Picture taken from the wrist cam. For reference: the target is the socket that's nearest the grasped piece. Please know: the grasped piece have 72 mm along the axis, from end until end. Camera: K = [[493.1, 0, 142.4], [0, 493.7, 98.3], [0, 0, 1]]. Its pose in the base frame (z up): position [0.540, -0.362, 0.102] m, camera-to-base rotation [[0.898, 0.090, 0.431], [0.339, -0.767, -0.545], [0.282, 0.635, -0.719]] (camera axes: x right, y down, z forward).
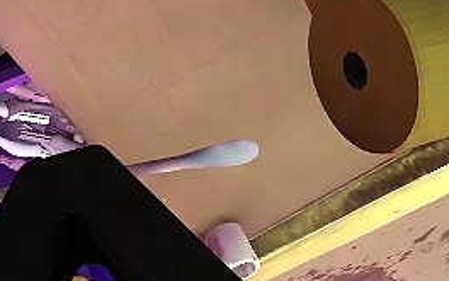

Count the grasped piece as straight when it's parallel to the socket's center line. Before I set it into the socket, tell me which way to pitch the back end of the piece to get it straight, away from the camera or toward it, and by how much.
Toward the camera by 9°
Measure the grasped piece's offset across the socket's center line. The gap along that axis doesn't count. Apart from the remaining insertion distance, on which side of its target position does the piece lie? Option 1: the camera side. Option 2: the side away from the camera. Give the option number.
2
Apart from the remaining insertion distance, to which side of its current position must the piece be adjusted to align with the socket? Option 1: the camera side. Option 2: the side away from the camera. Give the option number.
1
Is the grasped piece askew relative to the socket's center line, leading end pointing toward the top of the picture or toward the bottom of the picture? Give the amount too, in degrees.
Down, 5°
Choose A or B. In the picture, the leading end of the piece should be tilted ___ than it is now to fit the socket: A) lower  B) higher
B
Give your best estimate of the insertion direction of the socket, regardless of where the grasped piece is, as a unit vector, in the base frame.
[0.91, 0.42, 0.00]
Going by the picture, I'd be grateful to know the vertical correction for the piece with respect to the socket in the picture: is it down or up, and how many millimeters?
Up, 7.9 mm
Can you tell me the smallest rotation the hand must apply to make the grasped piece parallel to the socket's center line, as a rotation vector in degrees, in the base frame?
[-4, 9, -4]
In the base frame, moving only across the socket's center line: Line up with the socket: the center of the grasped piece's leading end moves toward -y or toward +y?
+y
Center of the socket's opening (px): [354, 70]
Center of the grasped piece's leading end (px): [259, 147]
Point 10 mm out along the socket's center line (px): [296, 85]
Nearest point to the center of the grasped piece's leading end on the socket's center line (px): [266, 93]
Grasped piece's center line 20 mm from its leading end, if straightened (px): [144, 179]
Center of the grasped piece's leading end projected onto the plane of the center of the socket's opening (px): [340, 125]
